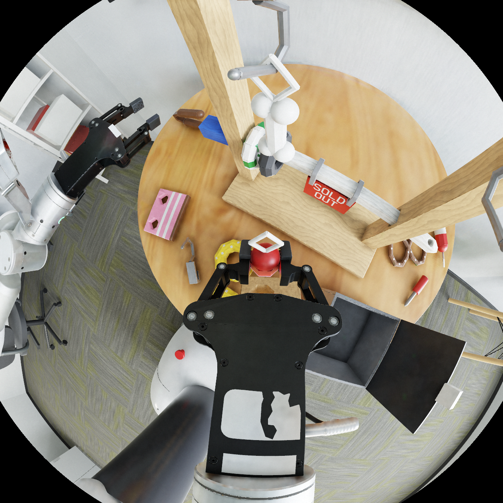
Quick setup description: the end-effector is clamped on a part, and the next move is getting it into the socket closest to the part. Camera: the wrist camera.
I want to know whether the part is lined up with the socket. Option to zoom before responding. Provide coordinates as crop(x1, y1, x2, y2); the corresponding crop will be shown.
crop(180, 150, 350, 320)
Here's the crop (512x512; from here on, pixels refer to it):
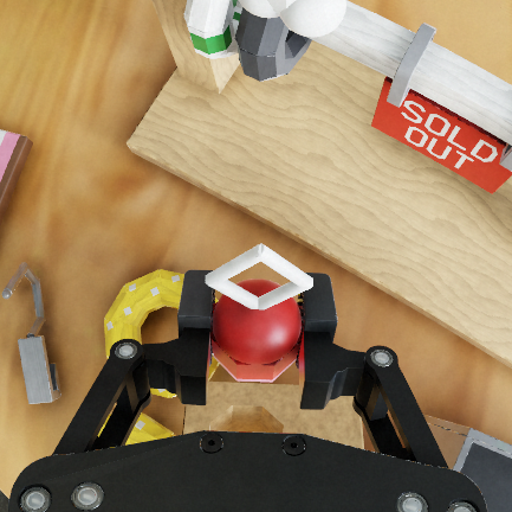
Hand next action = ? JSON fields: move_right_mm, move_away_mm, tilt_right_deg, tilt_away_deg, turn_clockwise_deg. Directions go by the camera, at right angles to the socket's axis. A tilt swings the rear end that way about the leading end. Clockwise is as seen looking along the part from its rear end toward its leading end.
{"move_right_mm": -0.5, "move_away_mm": -8.3, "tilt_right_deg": 0, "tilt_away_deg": 16, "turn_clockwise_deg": 0}
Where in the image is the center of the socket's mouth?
(246, 437)
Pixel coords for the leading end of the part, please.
(255, 342)
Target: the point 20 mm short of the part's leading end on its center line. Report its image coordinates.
(257, 310)
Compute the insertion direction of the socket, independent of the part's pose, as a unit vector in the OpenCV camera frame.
[0.00, 0.66, 0.75]
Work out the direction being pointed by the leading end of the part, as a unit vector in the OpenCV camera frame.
[0.04, 0.43, 0.90]
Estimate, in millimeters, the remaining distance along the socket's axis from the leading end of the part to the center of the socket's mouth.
36.9 mm
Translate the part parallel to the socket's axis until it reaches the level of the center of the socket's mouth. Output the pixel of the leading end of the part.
(249, 414)
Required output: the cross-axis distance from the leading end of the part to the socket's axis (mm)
8.3
